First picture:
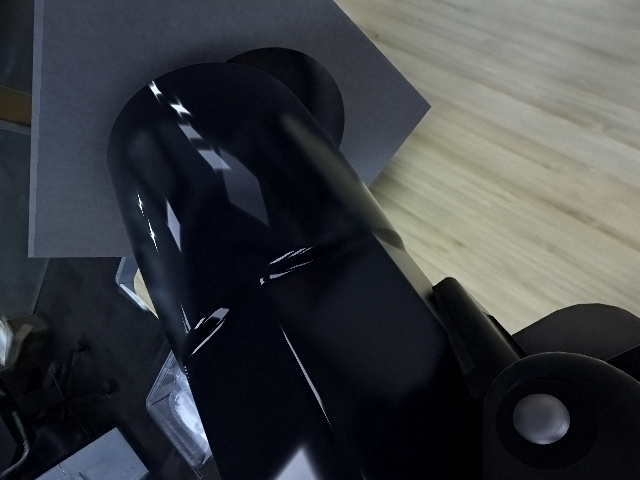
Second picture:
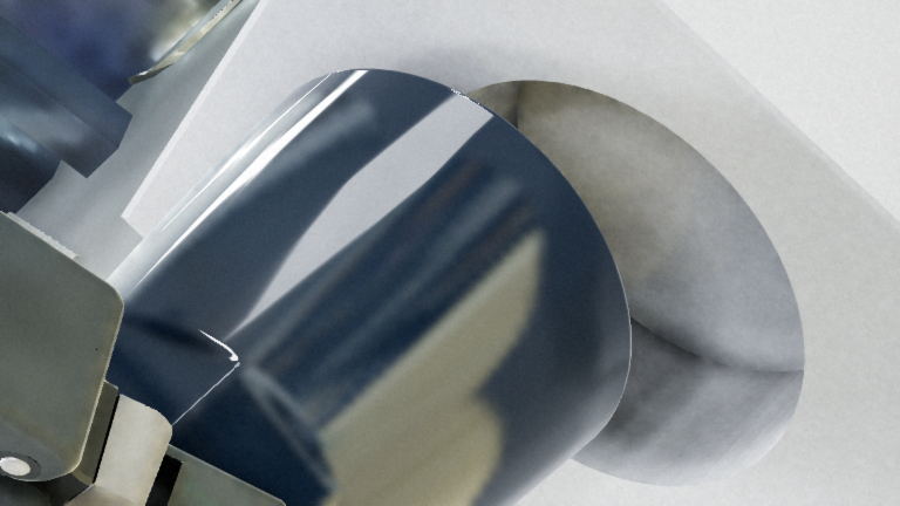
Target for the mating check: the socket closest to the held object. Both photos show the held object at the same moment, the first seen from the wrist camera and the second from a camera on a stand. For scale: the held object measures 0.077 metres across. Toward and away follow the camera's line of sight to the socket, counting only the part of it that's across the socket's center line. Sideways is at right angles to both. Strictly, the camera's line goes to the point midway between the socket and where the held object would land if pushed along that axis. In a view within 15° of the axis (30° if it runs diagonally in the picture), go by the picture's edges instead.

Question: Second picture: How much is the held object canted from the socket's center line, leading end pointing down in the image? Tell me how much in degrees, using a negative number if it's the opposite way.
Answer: 1

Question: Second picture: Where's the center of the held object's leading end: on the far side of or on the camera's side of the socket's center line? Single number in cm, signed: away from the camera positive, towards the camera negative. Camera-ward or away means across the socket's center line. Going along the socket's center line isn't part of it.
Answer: 1.23

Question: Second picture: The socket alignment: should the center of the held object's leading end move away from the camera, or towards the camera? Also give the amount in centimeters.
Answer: Towards, 1.23 cm
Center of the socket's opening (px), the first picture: [272, 148]
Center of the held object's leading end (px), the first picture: [229, 171]
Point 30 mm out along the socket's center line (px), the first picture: [302, 187]
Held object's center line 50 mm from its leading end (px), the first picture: [281, 265]
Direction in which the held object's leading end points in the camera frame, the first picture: [-0.49, -0.70, 0.51]
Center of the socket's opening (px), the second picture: [596, 288]
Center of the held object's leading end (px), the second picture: [437, 269]
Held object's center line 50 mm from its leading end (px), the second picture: [262, 426]
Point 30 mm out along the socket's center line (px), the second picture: [499, 383]
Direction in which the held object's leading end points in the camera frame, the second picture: [0.55, -0.50, 0.67]
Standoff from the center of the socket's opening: 1.18 cm
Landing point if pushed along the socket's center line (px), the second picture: [476, 233]
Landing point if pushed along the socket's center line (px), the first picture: [220, 155]

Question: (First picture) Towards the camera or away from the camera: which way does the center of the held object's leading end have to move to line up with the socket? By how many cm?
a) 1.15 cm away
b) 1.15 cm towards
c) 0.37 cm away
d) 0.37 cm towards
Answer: a

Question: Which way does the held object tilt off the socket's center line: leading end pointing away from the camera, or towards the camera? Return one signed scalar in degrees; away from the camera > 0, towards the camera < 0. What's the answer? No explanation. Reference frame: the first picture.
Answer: 1
